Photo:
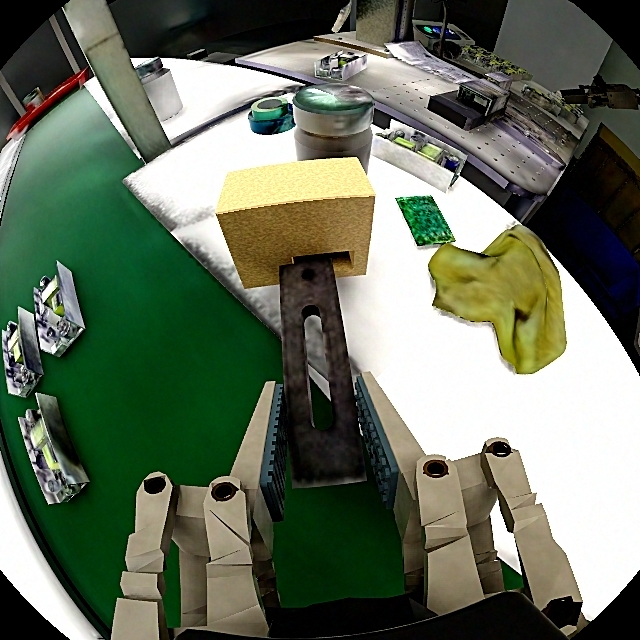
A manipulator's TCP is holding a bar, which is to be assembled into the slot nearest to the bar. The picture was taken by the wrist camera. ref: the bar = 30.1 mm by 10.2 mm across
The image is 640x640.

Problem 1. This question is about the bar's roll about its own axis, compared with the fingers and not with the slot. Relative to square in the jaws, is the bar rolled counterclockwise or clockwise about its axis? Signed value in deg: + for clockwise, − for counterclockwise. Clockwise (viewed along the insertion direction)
-5
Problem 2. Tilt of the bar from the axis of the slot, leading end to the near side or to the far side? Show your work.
Leading end at (306, 267)
50 mm back along its center line: (314, 346)
If it were straight, that would be at (315, 344)
The difference has a component of 1.5 px to the far side
At about 0.95 px/mm, that's 1.5 / 0.95 = 1.6 mm
Its tail end leans asin(1.6 / 50) = 2° that way, so its leading end points to the near side
Answer: Near side
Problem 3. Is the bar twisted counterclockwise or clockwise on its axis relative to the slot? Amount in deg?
Counterclockwise, 4 degrees
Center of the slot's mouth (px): (323, 263)
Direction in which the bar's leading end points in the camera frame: [-0.10, -0.86, 0.50]
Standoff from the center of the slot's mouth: 1.6 mm
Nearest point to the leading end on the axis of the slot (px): (324, 265)
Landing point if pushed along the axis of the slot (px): (306, 265)
